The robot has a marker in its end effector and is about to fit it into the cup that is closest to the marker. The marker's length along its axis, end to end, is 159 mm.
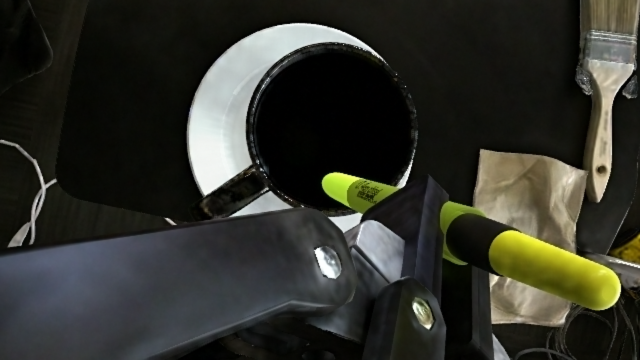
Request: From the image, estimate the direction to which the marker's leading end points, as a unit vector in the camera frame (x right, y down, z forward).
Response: [-0.21, -0.09, 0.97]

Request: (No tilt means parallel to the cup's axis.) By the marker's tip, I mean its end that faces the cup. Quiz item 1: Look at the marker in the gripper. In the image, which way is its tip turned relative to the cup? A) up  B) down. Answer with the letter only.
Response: A

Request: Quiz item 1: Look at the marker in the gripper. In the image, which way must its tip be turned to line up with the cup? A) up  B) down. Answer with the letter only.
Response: B

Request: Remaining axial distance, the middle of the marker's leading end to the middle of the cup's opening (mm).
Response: Hard to tell when looking along the axis: probably 0 to 10 mm. A side view would help.

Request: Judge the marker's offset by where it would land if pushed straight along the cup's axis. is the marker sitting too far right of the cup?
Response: no

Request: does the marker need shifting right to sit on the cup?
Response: yes

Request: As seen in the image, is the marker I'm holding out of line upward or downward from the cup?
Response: downward

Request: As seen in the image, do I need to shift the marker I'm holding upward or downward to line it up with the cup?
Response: upward

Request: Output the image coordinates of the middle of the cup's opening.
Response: (334, 130)

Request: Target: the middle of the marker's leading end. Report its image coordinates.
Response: (330, 183)

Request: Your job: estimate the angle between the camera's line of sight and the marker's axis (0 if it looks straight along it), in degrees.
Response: 15°

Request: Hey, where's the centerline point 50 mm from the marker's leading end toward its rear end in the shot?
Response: (361, 195)

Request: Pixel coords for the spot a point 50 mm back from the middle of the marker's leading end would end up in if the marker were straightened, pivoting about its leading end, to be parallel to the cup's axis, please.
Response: (353, 191)

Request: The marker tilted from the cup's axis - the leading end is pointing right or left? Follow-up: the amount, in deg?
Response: Left, 4°

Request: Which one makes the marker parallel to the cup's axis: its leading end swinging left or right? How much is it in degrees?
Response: Right, 4°

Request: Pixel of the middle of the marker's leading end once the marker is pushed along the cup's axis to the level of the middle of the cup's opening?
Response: (329, 182)

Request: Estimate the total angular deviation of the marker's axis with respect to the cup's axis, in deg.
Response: 4°
